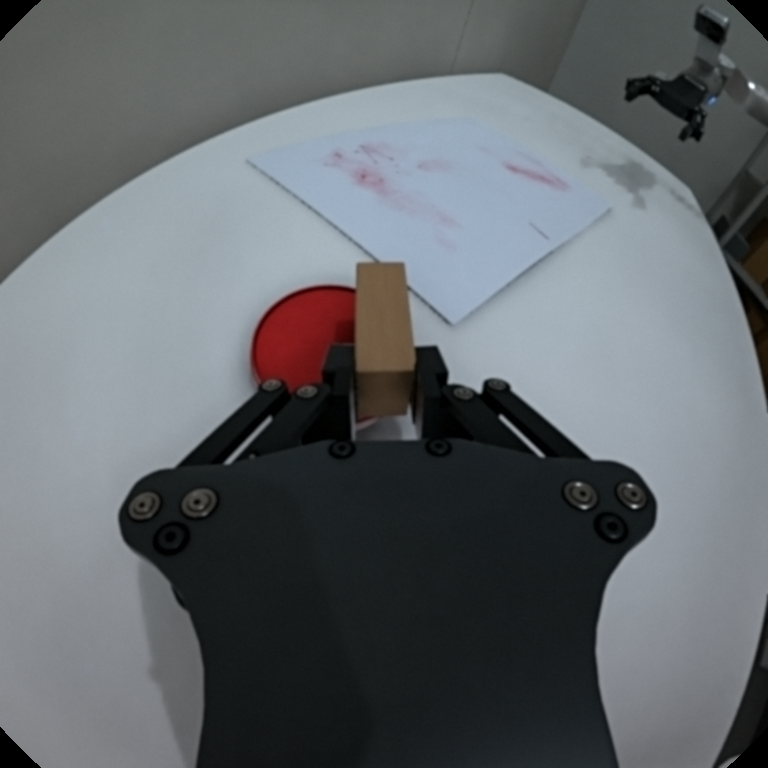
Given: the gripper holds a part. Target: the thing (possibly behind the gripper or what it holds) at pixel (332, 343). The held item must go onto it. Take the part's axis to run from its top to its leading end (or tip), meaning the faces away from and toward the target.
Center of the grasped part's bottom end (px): [380, 361]
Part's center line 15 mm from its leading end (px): [381, 337]
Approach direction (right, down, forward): [-0.17, 0.47, 0.87]
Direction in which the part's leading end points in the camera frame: [-0.03, 0.50, 0.87]
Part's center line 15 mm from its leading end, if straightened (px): [388, 338]
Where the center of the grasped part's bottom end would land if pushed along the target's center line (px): [379, 366]
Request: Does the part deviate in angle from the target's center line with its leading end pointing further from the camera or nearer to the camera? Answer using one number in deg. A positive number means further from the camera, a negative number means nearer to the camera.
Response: -0.6
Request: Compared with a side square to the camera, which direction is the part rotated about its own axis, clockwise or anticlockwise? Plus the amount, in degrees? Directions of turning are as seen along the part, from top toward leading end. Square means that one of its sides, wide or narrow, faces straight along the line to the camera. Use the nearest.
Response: 4.0 deg anticlockwise
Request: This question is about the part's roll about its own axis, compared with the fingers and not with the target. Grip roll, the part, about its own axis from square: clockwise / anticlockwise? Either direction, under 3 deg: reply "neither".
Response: neither
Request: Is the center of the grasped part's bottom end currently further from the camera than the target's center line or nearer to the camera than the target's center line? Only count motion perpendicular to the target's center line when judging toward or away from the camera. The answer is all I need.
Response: Nearer
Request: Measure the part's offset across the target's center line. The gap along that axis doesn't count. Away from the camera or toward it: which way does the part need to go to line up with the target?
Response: away
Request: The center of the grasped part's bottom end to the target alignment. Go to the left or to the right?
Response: Left
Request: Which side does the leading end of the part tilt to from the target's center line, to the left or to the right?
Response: Right
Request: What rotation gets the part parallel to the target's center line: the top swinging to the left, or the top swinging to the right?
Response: Right
